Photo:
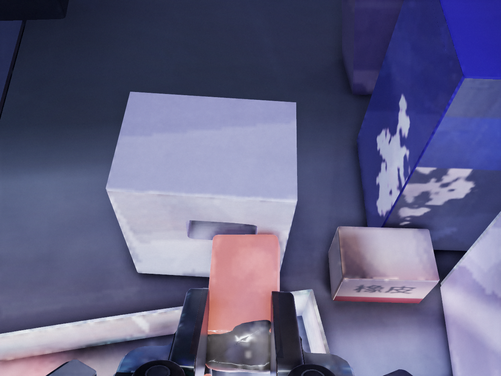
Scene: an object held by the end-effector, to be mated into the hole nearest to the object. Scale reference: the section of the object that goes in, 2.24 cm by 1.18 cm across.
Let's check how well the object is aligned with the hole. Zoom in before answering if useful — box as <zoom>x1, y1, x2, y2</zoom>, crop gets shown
<zoom>110, 116, 370, 376</zoom>
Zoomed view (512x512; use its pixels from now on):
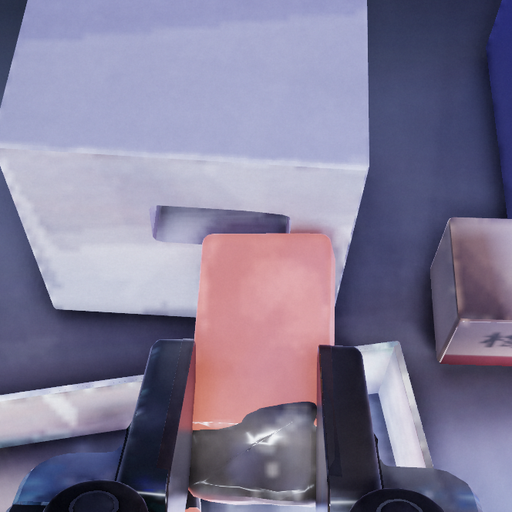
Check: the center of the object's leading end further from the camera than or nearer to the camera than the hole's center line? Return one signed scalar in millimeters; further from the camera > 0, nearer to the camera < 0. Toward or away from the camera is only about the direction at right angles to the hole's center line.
1.9
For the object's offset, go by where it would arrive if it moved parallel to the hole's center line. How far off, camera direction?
1.9 mm too far from the camera.
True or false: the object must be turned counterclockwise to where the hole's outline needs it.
False
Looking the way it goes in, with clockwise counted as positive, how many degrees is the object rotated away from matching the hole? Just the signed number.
-10
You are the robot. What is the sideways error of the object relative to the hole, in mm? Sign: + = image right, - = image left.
+8.8 mm
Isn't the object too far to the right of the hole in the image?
Yes
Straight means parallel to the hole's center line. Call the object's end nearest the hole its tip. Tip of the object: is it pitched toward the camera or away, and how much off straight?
Toward, 7°
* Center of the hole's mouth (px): (220, 228)
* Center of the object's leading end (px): (270, 241)
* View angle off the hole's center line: 62 deg
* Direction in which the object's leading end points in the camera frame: [0.04, -0.89, 0.45]
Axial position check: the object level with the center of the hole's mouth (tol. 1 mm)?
Yes
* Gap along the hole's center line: 1.0 mm
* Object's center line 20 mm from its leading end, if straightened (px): (264, 350)
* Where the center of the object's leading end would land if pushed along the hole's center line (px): (270, 236)
